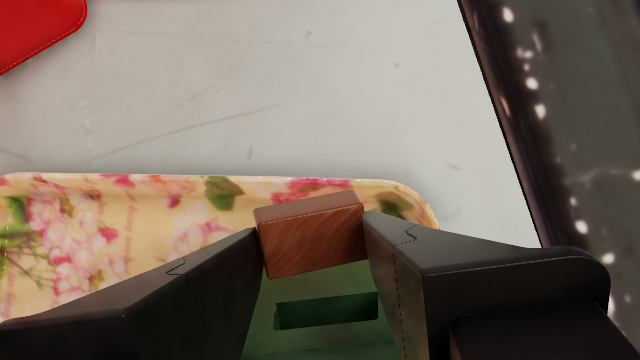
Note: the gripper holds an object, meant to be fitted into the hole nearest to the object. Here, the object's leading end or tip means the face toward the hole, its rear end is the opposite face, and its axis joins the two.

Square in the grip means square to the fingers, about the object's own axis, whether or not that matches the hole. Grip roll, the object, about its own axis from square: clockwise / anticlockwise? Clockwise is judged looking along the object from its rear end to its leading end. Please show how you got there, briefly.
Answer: Across its leading end, its midline runs from (264, 276) to (369, 254)
Square in the fingers, that would run from (265, 272) to (371, 258)
So it's rolled about 12° anticlockwise
Final answer: Anticlockwise
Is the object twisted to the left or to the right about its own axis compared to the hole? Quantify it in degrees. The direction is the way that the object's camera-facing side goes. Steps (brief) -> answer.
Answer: Across its leading end, its midline runs from (264, 276) to (369, 254)
Matched to the hole, that would run from (265, 271) to (371, 258)
So it's rolled about 12° to the right
Final answer: 12° right
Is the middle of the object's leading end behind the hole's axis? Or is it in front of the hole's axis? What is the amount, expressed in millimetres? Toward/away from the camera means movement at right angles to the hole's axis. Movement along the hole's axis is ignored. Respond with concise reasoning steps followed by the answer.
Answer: Leading end at (317, 265), hole at (325, 310)
Gap along the axis ≈ 17.6 mm
Pushed straight in, it lands at (325, 311)
Its miss has a component of 0.5 px toward the viewer
Scale that way ≈ 1.7 px/mm
Offset = 0.5 / 1.7 = 0.3 mm
Final answer: 0.3 mm in front
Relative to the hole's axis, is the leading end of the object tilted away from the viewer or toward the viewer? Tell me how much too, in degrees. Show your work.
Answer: If it were straight, the object would be seen about 62° from end-on
It's seen about 67° from end-on
Its rear end leans 67 - 62 = 5° away from the viewer, so its leading end points toward the viewer
Final answer: 5° toward
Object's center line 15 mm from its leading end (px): (310, 221)
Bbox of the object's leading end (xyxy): [263, 247, 369, 283]
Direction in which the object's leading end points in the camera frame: [0.16, 0.97, 0.21]
